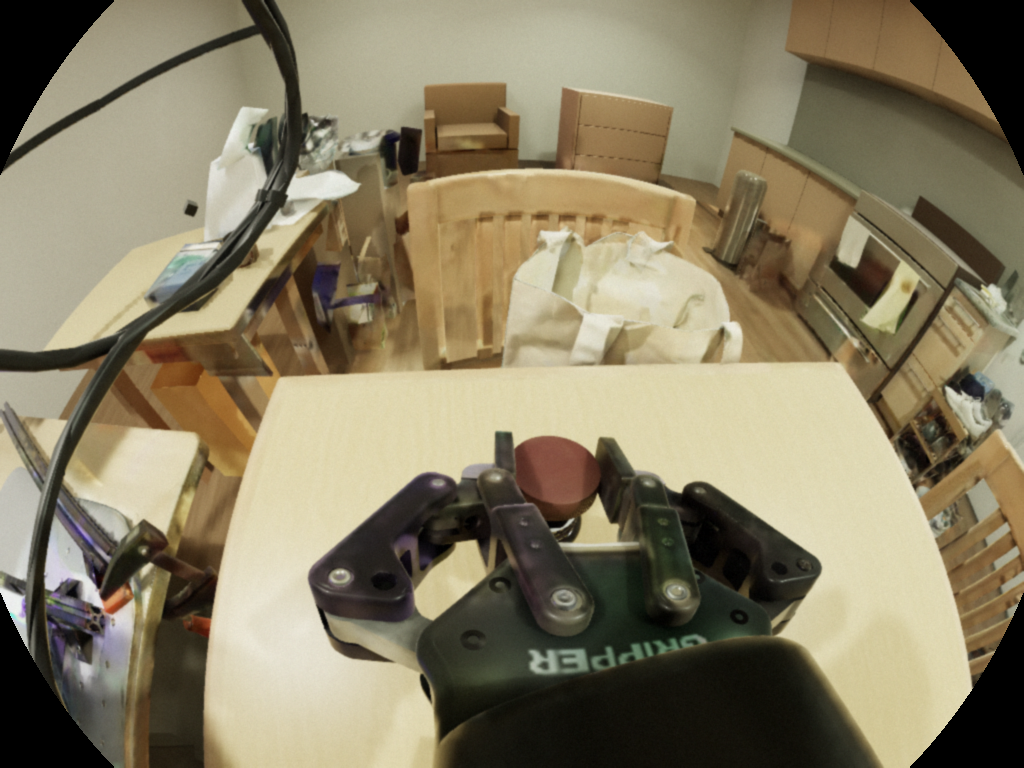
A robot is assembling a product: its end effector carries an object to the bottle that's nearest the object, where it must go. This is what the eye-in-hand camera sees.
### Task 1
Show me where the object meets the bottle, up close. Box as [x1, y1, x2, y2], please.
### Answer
[410, 390, 630, 610]
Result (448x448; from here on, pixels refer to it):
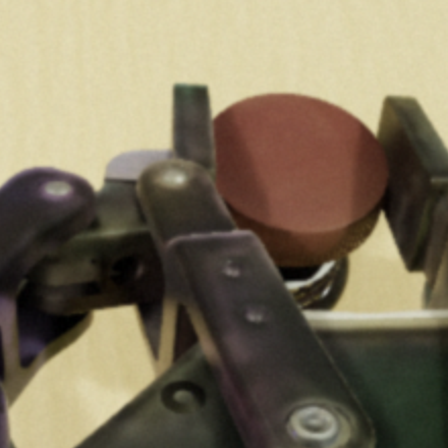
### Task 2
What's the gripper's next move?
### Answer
Swing the object's rear end 14° nearer to the camera, pivoting on its bottom. Move the object 7.8 mm further from the camera. Then guide it straight on.
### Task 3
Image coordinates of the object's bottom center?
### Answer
(287, 189)
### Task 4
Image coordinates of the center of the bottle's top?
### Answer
(278, 227)
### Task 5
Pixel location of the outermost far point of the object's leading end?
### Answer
(304, 126)
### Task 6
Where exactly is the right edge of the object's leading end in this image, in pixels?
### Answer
(380, 212)
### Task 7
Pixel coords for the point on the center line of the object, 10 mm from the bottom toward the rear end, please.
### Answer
(295, 158)
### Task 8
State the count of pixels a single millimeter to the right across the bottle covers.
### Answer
3.8
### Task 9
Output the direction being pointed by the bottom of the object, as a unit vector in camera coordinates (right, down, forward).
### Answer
[-0.10, 0.82, 0.56]
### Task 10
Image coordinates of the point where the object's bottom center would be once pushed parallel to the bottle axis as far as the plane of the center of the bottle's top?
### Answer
(270, 253)
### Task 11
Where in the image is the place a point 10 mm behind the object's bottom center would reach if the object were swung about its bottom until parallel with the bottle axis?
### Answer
(293, 167)
